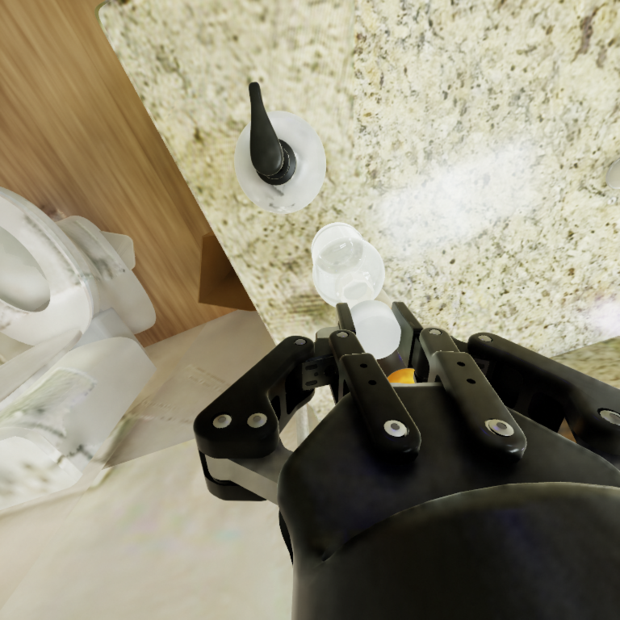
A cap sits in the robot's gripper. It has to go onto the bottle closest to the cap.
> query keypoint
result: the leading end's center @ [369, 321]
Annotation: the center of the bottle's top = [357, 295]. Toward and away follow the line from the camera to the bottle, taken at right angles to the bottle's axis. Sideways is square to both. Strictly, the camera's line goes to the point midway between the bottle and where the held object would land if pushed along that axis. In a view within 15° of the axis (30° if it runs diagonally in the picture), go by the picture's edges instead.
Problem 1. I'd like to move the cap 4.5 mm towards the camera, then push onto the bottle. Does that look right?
Not yet. Tilt the cap's rear end 3 deg towards the camera, pivoting on its leading end. Then make that move, and push it straight on.
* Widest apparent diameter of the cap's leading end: 50 px
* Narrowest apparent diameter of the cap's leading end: 42 px
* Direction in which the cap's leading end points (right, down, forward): [0.00, -0.46, 0.89]
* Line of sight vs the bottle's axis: 23 deg
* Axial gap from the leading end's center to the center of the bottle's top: 32.7 mm
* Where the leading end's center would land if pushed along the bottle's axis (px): [359, 300]
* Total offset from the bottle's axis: 4.5 mm
